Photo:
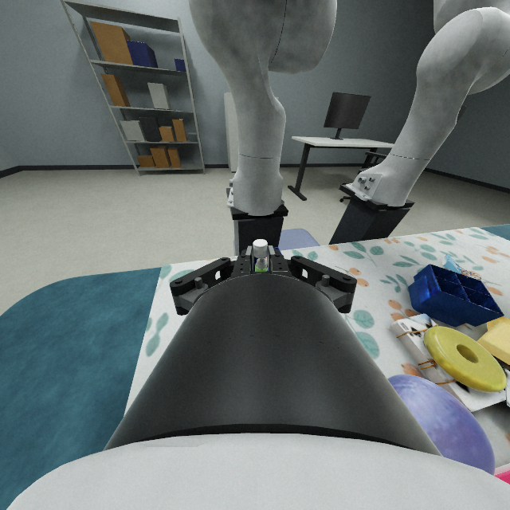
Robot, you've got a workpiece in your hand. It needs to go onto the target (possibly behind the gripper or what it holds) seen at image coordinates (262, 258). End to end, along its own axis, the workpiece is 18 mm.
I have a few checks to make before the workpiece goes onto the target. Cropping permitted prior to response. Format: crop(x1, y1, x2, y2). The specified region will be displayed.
crop(200, 200, 300, 300)
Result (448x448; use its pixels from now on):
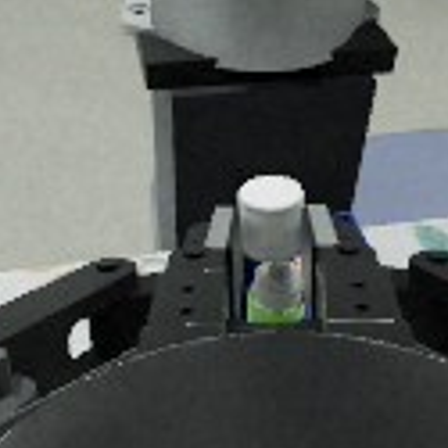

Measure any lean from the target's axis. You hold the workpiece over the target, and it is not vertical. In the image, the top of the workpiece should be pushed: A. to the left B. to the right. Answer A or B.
B

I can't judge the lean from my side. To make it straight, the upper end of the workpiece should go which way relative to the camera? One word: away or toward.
toward

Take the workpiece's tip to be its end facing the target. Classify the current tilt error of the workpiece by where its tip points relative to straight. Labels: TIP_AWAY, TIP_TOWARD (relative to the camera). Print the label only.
TIP_TOWARD
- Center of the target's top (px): [281, 261]
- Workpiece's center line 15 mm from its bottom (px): [270, 201]
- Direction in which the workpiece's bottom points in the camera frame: [0.04, 0.82, 0.57]
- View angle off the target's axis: 46°
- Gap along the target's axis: 0.79 cm
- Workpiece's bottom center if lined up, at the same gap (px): [283, 241]
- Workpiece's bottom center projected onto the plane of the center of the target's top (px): [269, 265]
